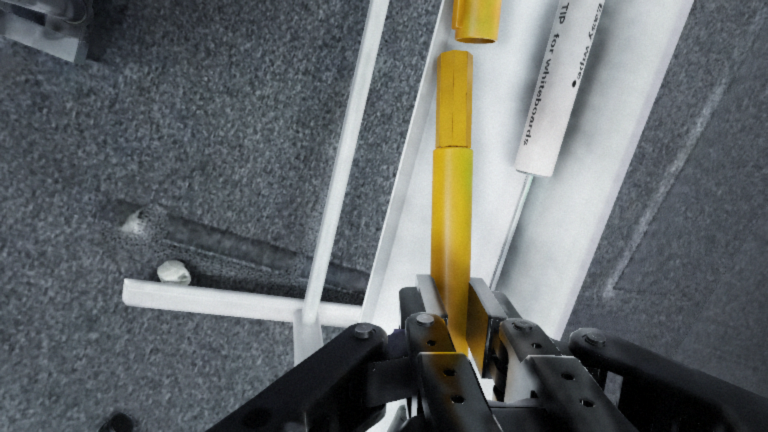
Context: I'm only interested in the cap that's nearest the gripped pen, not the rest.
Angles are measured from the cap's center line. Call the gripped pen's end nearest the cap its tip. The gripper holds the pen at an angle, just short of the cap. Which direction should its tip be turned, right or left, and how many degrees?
Right, 5 degrees
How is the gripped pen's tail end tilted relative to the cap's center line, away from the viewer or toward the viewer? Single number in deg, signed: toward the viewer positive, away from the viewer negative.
15
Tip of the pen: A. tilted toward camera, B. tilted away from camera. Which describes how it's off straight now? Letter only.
B
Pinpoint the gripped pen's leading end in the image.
(455, 56)
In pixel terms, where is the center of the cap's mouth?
(475, 40)
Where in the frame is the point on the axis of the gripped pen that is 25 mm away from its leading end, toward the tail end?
(453, 121)
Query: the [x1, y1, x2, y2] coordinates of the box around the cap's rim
[456, 37, 495, 43]
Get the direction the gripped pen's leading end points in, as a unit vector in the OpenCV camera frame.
[0.02, -1.00, -0.02]
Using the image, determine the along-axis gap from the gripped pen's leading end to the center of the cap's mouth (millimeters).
6.0
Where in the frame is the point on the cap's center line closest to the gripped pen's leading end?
(473, 57)
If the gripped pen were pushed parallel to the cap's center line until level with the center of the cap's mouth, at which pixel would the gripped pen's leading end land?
(456, 40)
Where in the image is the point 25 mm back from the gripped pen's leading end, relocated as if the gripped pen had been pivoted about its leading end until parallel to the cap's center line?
(448, 122)
